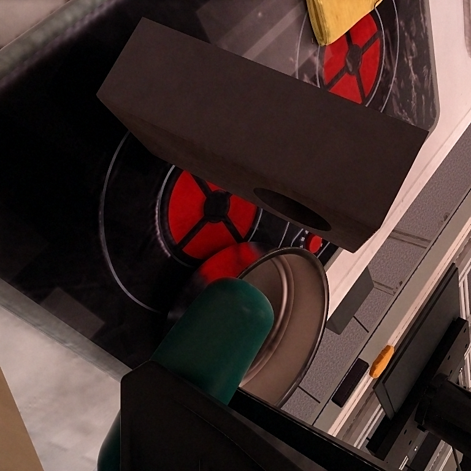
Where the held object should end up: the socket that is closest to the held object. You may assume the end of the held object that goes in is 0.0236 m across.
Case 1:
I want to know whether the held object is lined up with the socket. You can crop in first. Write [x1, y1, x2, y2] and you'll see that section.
[80, 160, 370, 450]
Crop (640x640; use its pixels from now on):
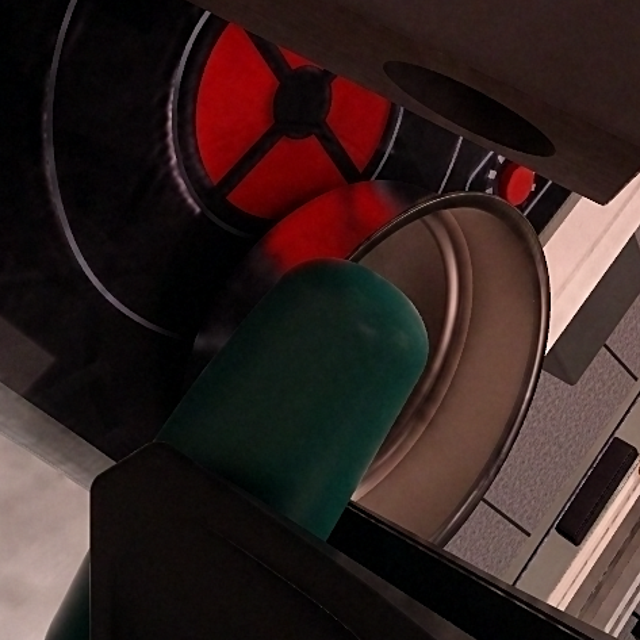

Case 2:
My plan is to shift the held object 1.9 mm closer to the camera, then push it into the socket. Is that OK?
Not yet. Tilt the held object's tail end 3° right, pivoting on its leading end. Then make that move, and guide it straight in.
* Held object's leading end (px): [379, 275]
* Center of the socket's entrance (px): [467, 110]
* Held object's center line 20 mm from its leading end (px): [300, 404]
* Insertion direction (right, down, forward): [0.48, -0.88, 0.08]
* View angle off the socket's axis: 78°
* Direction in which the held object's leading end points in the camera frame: [0.52, -0.85, 0.08]
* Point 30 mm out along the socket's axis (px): [361, 308]
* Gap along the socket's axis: 25.0 mm
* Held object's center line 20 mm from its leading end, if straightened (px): [307, 408]
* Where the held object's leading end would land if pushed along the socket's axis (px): [466, 112]
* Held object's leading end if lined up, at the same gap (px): [379, 275]
